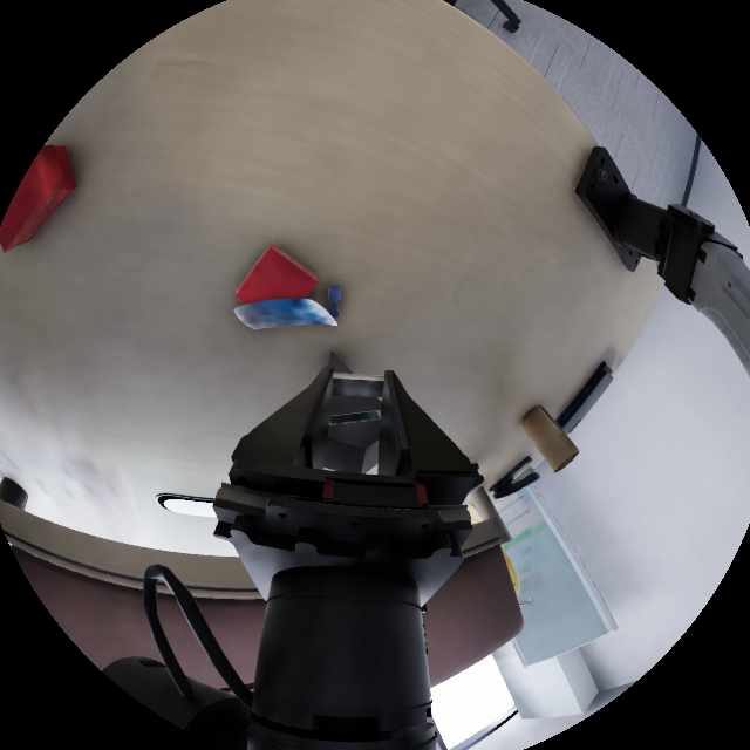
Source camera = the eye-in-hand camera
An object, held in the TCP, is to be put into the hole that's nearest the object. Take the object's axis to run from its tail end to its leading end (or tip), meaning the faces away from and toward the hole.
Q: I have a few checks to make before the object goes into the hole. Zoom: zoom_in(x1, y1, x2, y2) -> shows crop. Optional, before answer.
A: zoom_in(290, 340, 410, 460)
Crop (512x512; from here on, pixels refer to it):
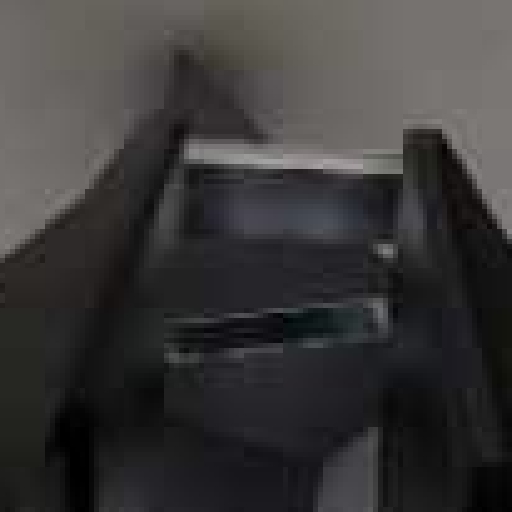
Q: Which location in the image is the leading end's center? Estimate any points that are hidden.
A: (291, 227)
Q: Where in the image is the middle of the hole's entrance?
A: (277, 330)
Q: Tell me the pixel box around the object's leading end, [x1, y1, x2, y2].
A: [180, 208, 403, 244]
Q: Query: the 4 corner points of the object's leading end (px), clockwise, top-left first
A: (180, 208), (397, 219), (403, 244), (180, 234)
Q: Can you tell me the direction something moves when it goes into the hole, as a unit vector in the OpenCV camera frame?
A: [-0.14, 0.79, 0.60]
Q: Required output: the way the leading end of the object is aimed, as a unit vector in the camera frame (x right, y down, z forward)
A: [-0.14, 0.85, 0.50]
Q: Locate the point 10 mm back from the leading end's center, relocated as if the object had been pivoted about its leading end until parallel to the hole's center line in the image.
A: (299, 169)
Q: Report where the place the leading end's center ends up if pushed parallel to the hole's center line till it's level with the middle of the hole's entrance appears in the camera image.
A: (277, 330)
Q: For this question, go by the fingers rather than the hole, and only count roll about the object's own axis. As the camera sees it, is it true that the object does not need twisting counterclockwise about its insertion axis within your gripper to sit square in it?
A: Yes
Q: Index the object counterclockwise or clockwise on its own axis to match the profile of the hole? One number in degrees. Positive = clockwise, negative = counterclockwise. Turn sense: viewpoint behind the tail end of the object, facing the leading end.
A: -11
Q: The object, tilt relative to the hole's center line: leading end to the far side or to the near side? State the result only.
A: near side
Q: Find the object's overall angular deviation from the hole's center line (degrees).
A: 7°
